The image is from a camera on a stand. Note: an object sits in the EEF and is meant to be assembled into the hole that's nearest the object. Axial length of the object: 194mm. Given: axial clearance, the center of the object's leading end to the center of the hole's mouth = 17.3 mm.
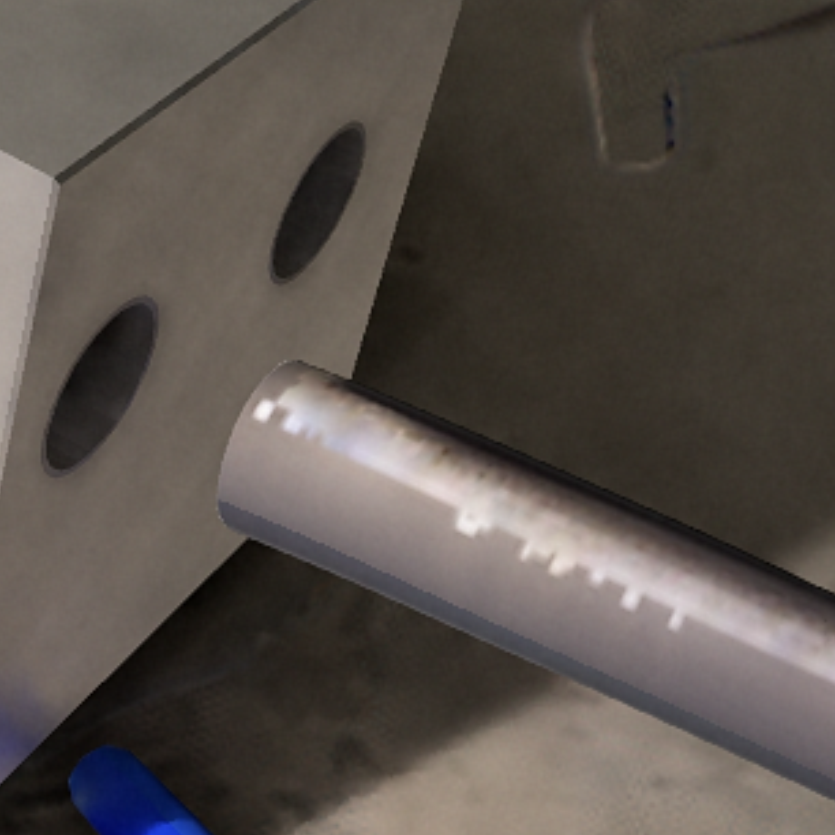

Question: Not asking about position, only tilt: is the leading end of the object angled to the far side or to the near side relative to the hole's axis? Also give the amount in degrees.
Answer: 3 deg to the far side

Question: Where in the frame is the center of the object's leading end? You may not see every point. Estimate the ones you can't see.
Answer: [258, 443]

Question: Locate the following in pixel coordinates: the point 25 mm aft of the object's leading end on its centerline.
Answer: [490, 542]

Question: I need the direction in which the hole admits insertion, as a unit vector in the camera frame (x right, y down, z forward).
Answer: [-0.85, -0.46, 0.25]

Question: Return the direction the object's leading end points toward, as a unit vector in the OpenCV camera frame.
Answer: [-0.87, -0.38, 0.30]

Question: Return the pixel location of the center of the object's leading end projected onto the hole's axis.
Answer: [249, 467]

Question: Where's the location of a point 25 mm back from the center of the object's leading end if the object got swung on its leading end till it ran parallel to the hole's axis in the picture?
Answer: [483, 562]

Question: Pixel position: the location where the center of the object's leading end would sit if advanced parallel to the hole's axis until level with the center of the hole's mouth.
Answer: [109, 364]

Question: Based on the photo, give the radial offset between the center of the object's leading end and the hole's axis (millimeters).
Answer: 3
